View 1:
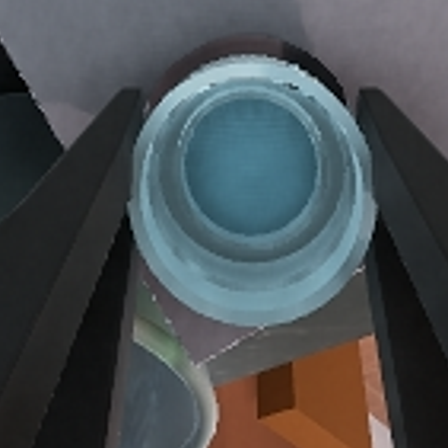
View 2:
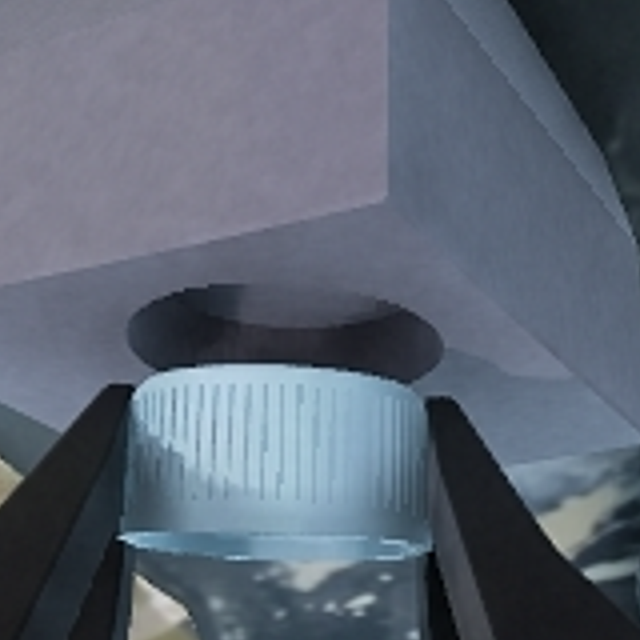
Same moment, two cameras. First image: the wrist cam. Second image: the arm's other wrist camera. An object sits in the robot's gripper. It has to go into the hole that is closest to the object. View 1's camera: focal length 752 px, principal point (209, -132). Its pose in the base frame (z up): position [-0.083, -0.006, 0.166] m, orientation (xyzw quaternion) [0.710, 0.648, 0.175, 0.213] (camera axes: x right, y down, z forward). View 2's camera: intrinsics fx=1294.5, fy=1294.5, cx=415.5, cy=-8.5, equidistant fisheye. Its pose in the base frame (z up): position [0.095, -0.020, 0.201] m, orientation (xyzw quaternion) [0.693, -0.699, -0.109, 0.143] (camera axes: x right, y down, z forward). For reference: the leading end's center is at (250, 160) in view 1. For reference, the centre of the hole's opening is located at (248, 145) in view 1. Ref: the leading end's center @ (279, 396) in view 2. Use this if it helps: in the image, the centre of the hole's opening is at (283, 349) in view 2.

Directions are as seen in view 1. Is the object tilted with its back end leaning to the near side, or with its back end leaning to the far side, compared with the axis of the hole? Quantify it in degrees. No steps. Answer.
Near side, 8 degrees
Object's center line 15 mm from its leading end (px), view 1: (251, 189)
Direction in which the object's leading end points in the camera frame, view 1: [0.05, 0.14, 0.99]
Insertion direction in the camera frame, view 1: [0.04, 0.00, 1.00]
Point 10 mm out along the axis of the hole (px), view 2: (280, 438)
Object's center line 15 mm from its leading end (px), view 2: (275, 538)
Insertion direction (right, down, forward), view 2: [-0.01, -0.79, 0.61]
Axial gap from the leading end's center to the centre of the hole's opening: 5 mm
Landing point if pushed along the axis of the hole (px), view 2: (281, 348)
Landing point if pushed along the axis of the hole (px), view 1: (250, 146)
